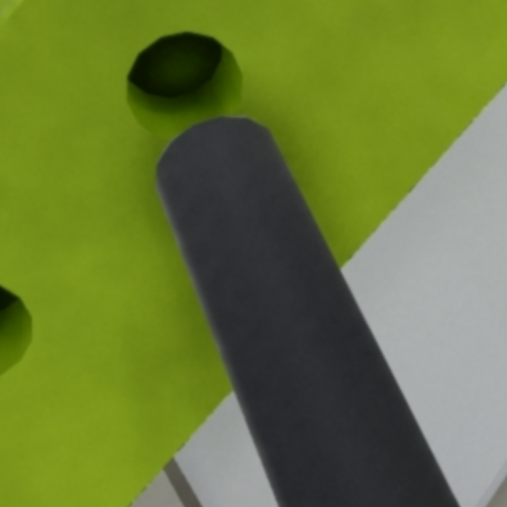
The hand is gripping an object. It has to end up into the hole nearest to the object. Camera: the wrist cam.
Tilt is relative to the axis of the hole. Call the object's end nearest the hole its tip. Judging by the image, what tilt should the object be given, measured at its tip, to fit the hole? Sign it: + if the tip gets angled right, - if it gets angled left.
3°

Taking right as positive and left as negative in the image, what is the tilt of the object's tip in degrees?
-3°

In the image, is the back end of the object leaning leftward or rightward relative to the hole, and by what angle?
Rightward, 3°

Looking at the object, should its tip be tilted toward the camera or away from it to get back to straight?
away
